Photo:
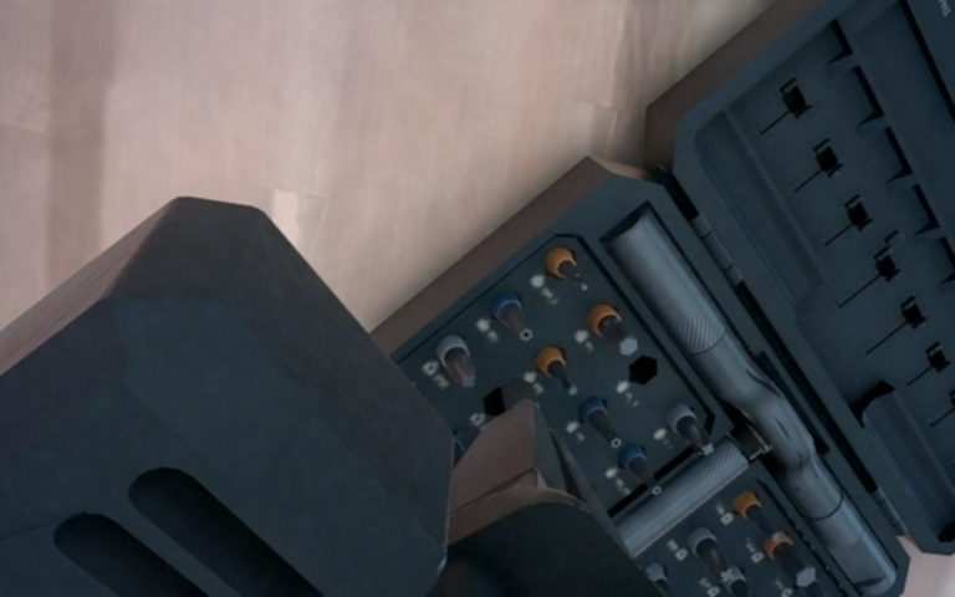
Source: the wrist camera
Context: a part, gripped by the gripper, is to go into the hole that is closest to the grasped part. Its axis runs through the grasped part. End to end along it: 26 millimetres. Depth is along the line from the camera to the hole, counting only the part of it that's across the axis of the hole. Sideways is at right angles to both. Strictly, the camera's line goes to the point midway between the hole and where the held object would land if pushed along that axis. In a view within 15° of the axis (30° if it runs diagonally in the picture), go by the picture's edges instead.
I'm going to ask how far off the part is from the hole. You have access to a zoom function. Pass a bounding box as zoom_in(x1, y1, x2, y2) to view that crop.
zoom_in(420, 280, 590, 450)
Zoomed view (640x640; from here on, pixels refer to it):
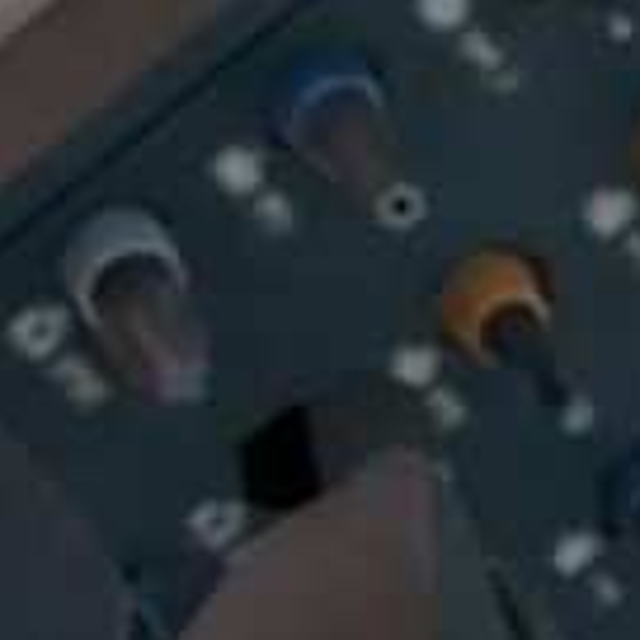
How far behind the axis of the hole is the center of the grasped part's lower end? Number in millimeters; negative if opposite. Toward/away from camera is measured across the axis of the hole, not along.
-7.4
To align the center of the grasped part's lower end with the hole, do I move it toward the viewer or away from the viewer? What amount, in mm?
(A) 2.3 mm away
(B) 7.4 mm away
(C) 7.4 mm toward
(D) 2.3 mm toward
B
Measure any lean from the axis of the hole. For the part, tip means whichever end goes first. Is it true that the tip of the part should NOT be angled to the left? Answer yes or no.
no
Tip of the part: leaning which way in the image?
Right
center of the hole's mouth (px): [299, 460]
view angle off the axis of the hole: 33°
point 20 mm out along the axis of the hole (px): [399, 632]
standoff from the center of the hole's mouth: 10.8 mm
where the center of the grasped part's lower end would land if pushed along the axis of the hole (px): [309, 330]
